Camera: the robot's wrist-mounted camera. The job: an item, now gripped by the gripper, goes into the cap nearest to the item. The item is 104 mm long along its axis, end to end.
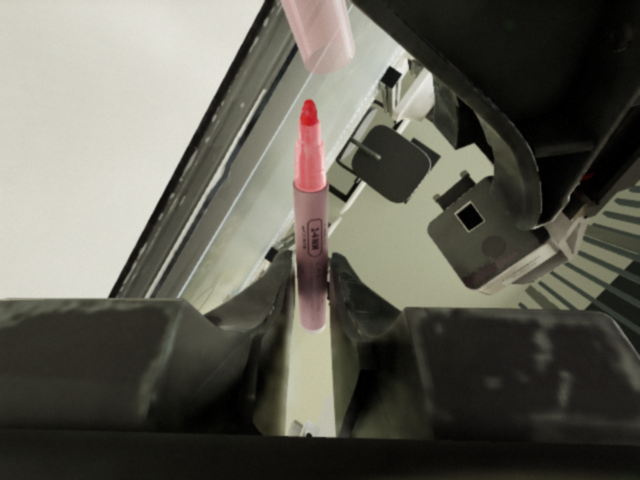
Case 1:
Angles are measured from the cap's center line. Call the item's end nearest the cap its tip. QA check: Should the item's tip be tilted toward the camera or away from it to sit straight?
The tip should be tilted 14° toward the camera.

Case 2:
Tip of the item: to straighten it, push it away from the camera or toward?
Toward

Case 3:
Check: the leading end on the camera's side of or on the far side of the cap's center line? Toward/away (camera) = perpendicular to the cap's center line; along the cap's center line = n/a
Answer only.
Camera's side

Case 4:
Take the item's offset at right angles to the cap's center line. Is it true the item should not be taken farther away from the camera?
No

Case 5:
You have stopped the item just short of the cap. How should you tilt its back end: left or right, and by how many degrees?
Right, 19°

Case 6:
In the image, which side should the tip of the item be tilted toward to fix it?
Left
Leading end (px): (309, 99)
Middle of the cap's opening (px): (329, 56)
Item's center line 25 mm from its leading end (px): (310, 179)
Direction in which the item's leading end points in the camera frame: [0.00, -0.73, -0.69]
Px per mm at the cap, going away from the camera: 2.5

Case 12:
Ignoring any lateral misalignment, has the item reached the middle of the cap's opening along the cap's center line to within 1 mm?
No
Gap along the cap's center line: 9 mm
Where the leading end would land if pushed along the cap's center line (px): (298, 71)
